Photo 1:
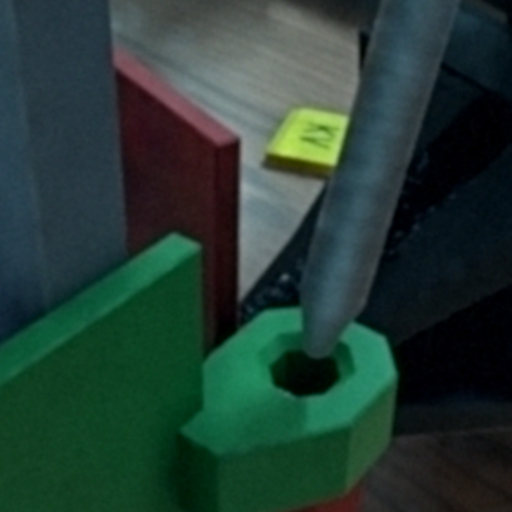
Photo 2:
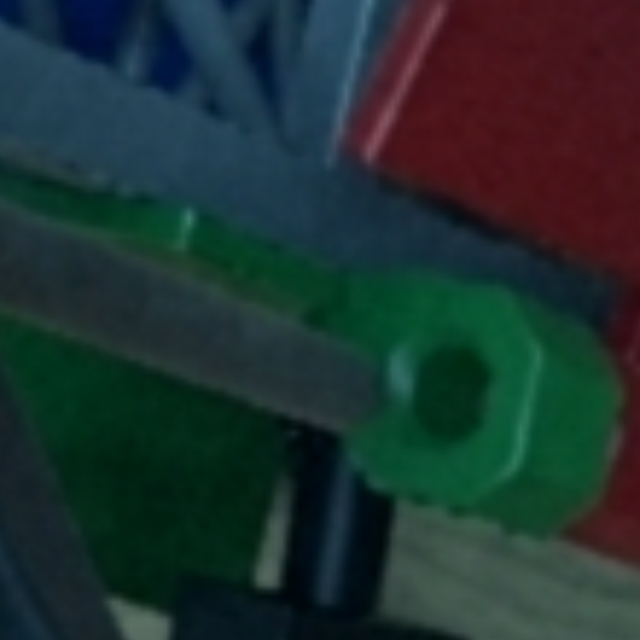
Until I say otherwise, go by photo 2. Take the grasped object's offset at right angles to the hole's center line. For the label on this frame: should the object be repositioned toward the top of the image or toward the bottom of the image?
Top

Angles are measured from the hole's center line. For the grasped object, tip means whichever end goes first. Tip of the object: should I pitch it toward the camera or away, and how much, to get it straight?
Toward, 19°

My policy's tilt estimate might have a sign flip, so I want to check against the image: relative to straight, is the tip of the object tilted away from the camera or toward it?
The tip is tilted away from the camera.

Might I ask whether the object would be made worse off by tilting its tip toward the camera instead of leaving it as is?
No

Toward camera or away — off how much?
1.8 mm away from the camera.
